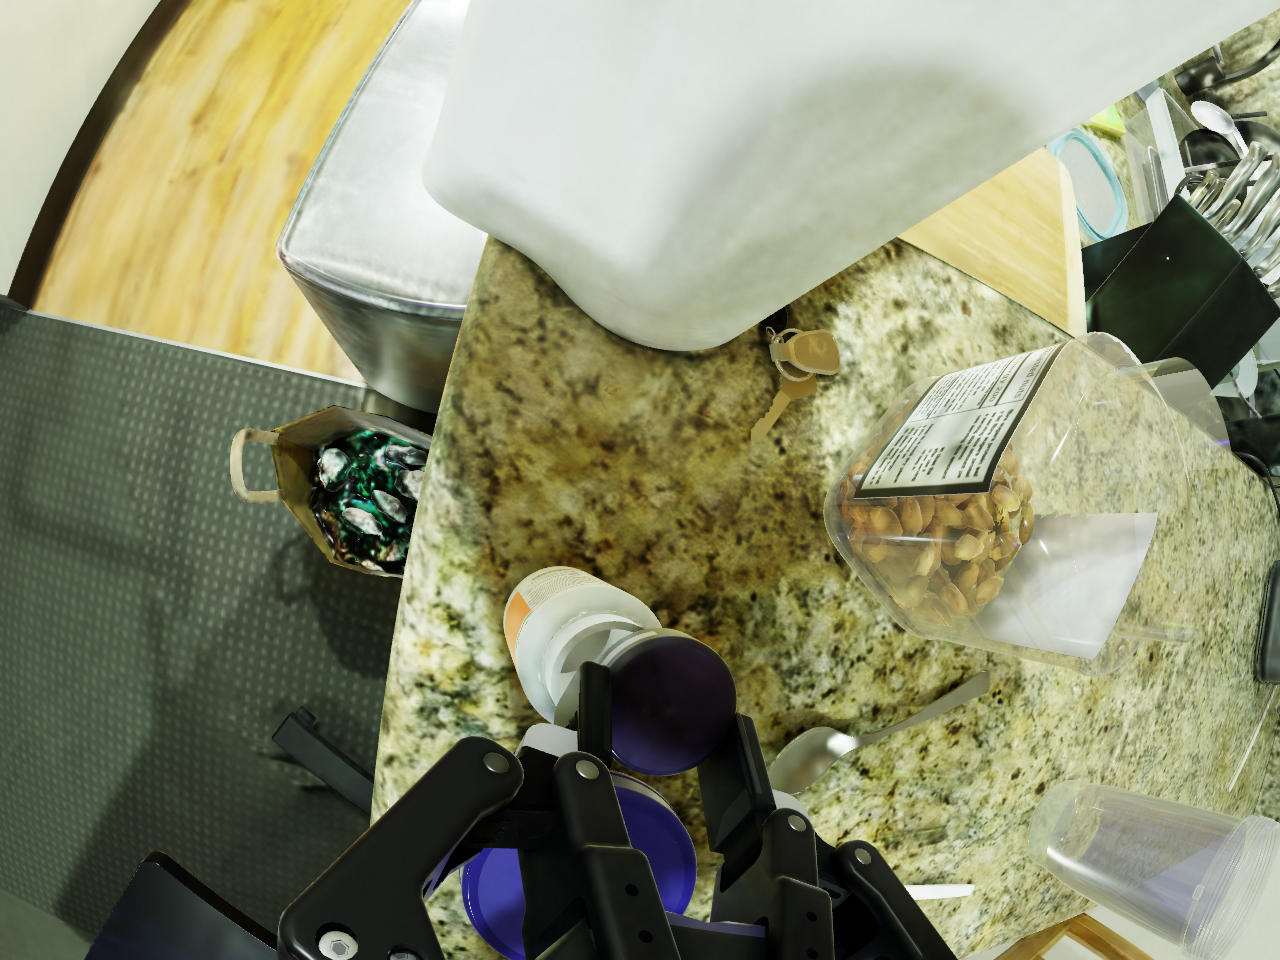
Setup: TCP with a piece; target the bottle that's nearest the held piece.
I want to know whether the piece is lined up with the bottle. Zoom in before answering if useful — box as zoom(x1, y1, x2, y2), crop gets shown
zoom(470, 470, 830, 830)
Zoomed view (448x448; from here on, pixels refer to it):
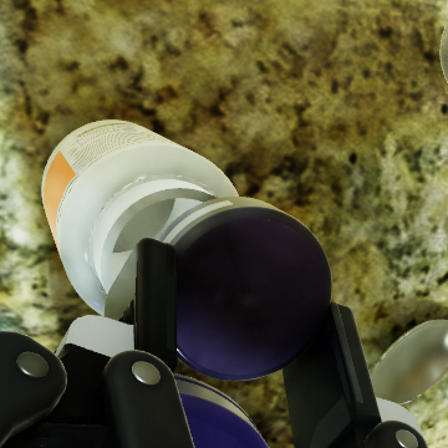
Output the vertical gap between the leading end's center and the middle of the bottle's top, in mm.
6
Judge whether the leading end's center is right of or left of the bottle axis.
Right
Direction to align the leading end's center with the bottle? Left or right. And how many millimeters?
11 mm left
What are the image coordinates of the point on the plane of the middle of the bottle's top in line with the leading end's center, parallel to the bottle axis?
(222, 273)
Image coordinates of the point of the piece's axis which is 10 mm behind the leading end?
(242, 292)
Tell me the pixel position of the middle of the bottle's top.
(177, 263)
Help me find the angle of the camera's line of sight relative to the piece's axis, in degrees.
23
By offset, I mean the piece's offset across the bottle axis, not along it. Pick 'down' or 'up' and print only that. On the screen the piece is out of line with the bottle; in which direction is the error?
down
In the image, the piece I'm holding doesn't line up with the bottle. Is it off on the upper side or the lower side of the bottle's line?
lower
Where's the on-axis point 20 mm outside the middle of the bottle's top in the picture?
(200, 287)
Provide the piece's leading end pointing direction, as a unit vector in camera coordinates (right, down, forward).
[-0.25, 0.05, 0.97]
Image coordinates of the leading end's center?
(229, 280)
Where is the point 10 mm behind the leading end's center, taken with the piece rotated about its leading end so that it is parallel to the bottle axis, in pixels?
(243, 292)
